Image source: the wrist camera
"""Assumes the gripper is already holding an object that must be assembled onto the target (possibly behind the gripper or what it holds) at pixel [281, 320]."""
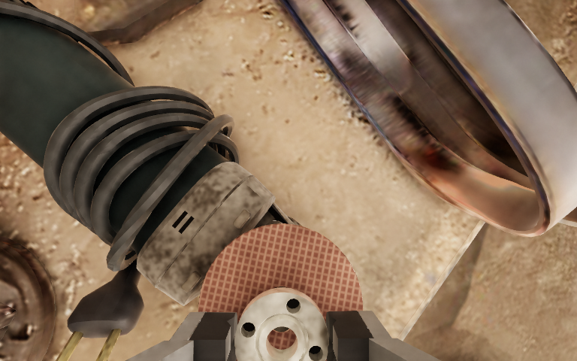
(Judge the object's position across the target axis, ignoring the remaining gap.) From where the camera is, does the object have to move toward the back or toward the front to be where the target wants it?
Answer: front
